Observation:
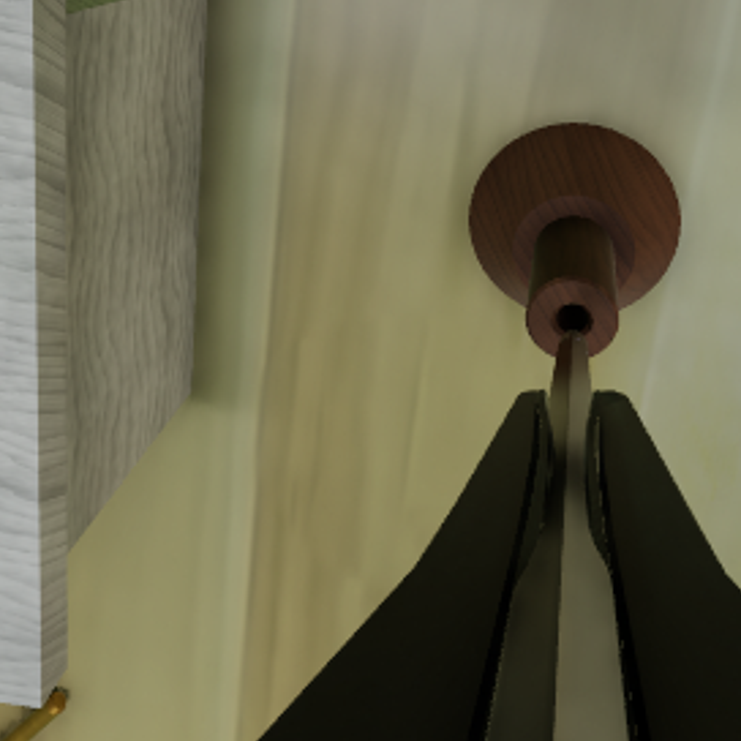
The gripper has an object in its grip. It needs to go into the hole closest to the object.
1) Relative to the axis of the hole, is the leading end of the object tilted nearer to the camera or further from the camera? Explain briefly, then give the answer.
Leading end at (573, 342)
50 mm back along its center line: (572, 374)
If it were straight, that would be at (570, 493)
The difference has a component of 99.0 px nearer to the camera
At about 4.25 px/mm, that's 99.0 / 4.25 = 23.3 mm
Its rear end leans asin(23.3 / 50) = 28° that way, so its leading end points further from the camera
So: Further
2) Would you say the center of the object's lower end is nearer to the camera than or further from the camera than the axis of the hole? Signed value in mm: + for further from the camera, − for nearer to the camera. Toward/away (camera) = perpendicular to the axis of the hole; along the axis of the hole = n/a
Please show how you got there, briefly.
Leading end at (573, 342), hole at (572, 321)
Gap along the axis ≈ 5.6 mm
Pushed straight in, it lands at (573, 330)
Its miss has a component of 9.3 px further from the camera
Scale that way ≈ 3.25 px/mm
Offset = 9.3 / 3.25 = 2.9 mm
So: 2.9
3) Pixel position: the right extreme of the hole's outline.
(591, 321)
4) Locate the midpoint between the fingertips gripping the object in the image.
(565, 442)
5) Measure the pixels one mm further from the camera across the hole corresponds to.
3.3
